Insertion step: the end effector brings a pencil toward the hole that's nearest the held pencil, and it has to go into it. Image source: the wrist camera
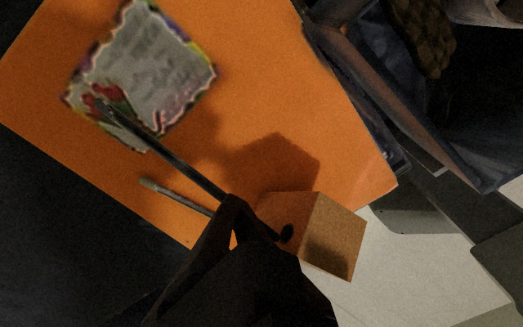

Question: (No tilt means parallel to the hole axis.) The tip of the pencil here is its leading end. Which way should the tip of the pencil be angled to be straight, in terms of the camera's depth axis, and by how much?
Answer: Away from the camera, 11°
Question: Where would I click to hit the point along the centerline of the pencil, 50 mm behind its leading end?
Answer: (215, 192)
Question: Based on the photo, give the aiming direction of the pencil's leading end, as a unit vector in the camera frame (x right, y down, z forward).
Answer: [0.77, 0.62, 0.15]
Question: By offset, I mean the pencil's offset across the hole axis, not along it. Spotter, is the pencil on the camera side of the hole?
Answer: No
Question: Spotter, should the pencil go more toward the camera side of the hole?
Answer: Yes
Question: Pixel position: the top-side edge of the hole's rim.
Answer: (290, 224)
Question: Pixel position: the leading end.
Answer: (278, 239)
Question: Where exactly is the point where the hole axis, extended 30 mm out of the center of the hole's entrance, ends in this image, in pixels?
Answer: (248, 213)
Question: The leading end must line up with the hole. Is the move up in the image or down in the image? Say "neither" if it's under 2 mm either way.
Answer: up
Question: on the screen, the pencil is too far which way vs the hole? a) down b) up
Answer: a
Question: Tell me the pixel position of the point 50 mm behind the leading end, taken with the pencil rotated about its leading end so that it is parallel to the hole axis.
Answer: (210, 206)
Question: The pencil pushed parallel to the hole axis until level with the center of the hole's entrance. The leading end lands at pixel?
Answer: (281, 241)
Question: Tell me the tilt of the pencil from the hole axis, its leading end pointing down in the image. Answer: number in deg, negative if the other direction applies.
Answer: 10
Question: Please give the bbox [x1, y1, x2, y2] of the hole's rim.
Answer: [280, 224, 293, 242]
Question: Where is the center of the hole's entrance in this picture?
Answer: (286, 233)
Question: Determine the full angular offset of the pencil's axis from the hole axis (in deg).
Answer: 15 degrees
